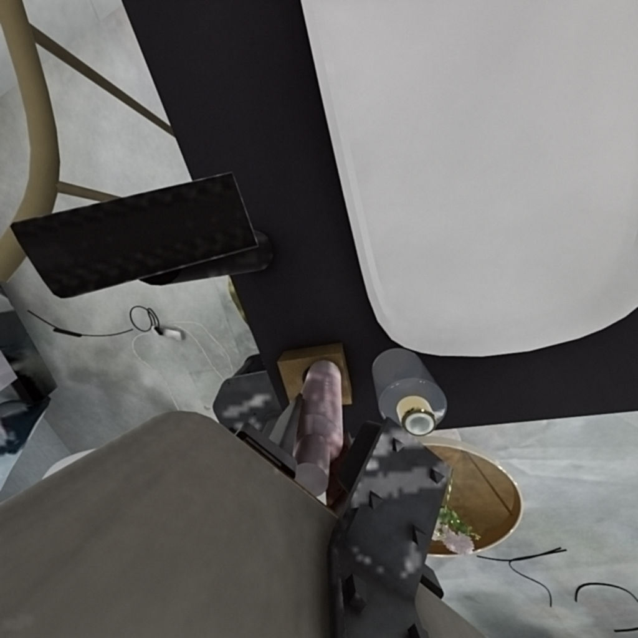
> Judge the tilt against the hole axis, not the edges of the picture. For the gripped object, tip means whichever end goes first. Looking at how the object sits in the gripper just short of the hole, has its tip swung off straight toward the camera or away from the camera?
Its tip has swung 11° away from the camera.

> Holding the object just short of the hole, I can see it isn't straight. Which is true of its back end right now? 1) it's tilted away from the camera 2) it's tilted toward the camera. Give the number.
2

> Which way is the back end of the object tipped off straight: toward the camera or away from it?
The back end is tipped toward the camera.

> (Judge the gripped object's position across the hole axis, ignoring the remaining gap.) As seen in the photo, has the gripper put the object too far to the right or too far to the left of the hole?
It has put it too far to the right.

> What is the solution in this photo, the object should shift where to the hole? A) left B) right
A

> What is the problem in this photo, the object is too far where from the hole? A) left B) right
B

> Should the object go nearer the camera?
No

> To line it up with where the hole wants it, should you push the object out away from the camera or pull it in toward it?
Push out

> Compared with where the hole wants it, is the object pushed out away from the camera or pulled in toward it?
Pulled in
